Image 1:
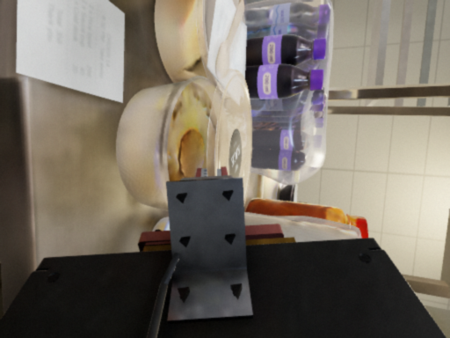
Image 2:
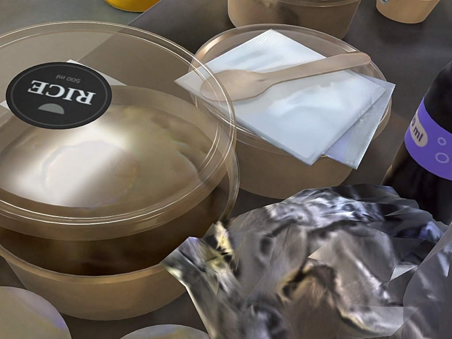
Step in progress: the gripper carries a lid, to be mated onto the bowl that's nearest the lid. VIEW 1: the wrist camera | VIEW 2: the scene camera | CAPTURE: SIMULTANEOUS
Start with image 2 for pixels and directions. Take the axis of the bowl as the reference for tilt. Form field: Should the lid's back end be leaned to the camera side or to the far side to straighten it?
The back end should be leaned 3° to the far side.
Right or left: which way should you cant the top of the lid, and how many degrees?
Left, 4 degrees
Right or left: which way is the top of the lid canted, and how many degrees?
Right, 4 degrees
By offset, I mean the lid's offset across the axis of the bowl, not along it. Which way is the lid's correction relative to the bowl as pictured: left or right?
Right
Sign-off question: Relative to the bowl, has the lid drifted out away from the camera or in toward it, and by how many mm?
Out away from the camera, 5.6 mm
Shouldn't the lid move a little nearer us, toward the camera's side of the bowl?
Yes
